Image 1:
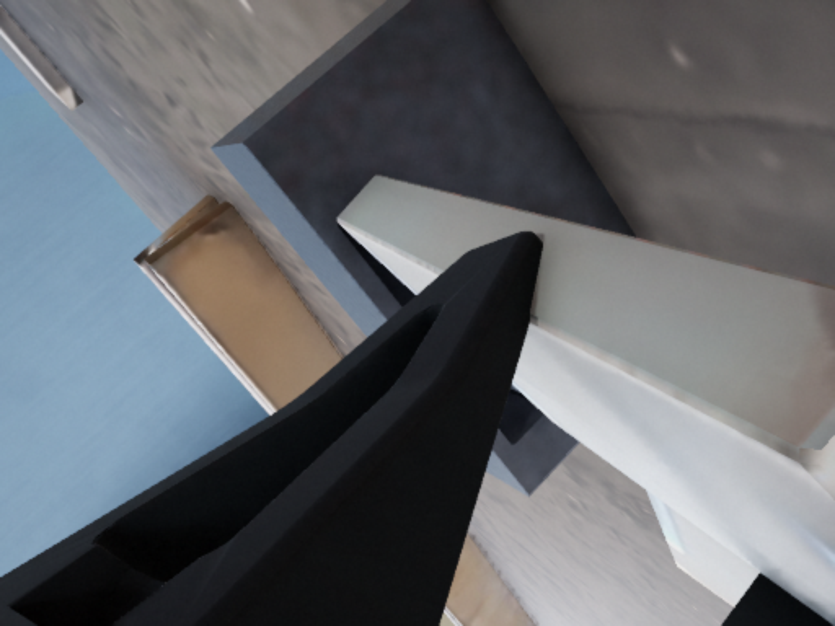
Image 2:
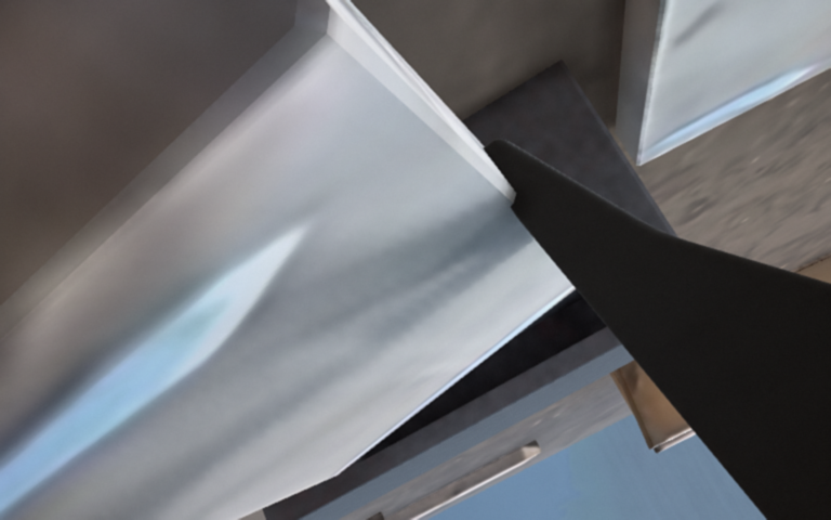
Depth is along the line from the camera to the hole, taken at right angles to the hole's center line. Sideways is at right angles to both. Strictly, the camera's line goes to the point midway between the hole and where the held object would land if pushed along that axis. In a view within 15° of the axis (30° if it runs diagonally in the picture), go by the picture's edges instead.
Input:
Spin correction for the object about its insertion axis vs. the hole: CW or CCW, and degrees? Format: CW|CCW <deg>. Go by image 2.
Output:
CW 8
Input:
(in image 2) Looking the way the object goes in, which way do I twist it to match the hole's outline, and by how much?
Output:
Clockwise, 8°
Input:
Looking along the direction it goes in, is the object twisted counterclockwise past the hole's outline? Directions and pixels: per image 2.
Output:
Yes.
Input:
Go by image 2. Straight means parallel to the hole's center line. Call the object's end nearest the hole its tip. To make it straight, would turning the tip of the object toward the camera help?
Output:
Yes
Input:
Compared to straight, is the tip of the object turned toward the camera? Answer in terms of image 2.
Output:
No
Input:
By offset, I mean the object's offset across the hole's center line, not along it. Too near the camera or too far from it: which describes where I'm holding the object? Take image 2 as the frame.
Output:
Too far from it.
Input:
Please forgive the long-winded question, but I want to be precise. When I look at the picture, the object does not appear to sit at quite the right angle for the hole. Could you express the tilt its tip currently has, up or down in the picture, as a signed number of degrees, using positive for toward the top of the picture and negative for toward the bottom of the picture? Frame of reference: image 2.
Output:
+7°
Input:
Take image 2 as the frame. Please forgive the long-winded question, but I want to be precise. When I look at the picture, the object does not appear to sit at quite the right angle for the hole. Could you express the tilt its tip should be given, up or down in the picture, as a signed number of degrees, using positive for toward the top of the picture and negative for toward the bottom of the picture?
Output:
-7°
